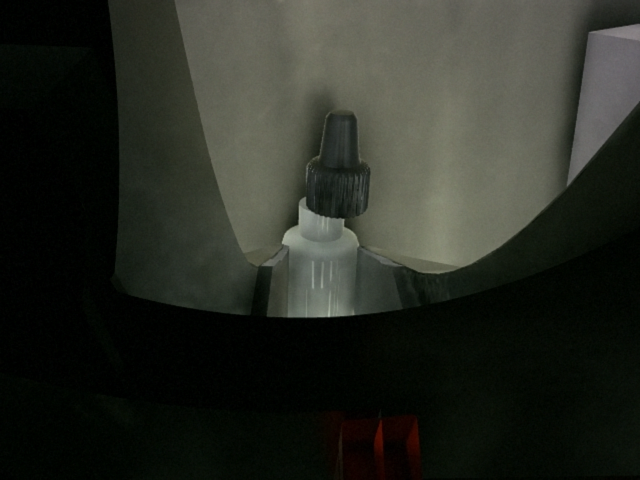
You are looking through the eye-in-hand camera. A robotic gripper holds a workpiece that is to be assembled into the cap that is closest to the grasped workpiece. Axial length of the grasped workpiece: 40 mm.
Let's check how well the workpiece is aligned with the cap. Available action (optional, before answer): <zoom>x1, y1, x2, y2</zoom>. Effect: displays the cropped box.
<zoom>220, 190, 420, 390</zoom>
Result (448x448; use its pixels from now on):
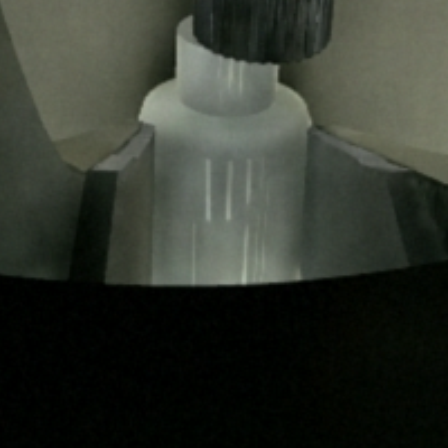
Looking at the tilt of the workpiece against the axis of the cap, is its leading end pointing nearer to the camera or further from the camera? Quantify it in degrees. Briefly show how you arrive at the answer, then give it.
Leading end at (229, 30)
30 mm back along its center line: (219, 244)
If it were straight, that would be at (219, 239)
The difference has a component of 4.5 px nearer to the camera
At about 4.71 px/mm, that's 4.5 / 4.71 = 1.0 mm
Its rear end leans asin(1.0 / 30) = 2° that way, so its leading end points further from the camera
Final answer: further, 2°
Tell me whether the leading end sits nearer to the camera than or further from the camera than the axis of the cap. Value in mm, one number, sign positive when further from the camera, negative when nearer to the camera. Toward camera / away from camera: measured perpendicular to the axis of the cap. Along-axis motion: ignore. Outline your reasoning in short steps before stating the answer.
Leading end at (229, 30), cap at (261, 36)
Gap along the axis ≈ 0.3 mm
Pushed straight in, it lands at (229, 28)
Its miss has a component of 6.5 px further from the camera
Scale that way ≈ 3.77 px/mm
Offset = 6.5 / 3.77 = 1.7 mm
Final answer: 1.7
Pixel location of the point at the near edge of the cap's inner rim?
(260, 62)
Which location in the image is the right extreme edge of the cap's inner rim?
(318, 39)
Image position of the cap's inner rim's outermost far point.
(261, 12)
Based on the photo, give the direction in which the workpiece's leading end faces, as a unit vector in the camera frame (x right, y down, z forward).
[0.04, -0.88, -0.47]
